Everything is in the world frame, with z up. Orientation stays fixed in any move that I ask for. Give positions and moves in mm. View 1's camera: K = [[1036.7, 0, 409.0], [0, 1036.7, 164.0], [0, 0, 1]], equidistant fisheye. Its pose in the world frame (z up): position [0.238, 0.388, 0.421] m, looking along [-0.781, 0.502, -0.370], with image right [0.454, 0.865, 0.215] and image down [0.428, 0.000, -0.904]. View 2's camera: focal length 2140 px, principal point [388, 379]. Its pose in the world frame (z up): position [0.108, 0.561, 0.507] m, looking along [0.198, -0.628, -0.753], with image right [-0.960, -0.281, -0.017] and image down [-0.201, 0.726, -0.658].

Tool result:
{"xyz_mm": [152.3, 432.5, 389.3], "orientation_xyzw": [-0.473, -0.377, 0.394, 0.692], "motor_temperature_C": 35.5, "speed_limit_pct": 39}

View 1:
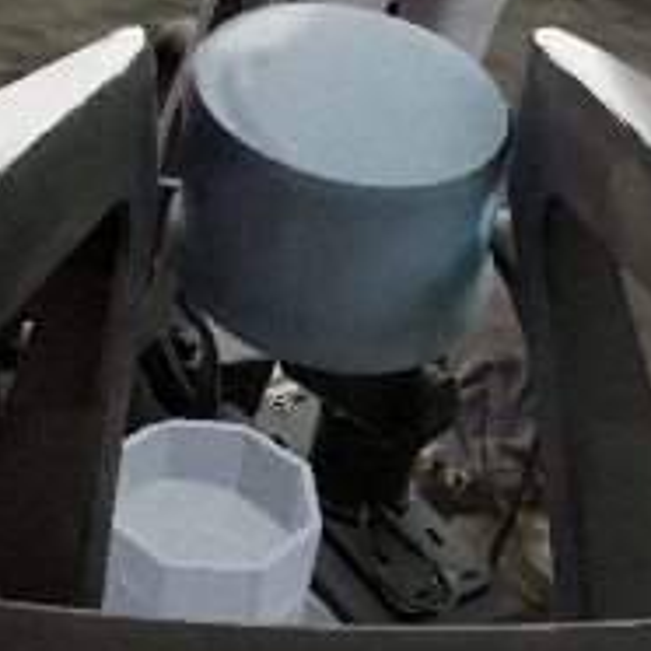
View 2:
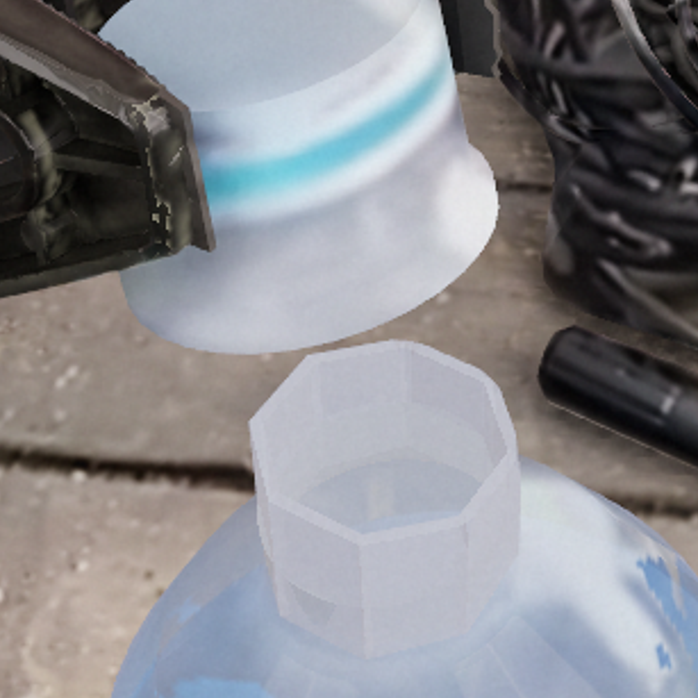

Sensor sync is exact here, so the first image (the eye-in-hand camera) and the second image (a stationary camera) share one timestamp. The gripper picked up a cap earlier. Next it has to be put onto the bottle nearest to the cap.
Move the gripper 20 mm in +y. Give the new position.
[152.3, 452.5, 389.3]

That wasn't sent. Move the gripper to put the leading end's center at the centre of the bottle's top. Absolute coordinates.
[148.4, 425.2, 354.1]

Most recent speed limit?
39%
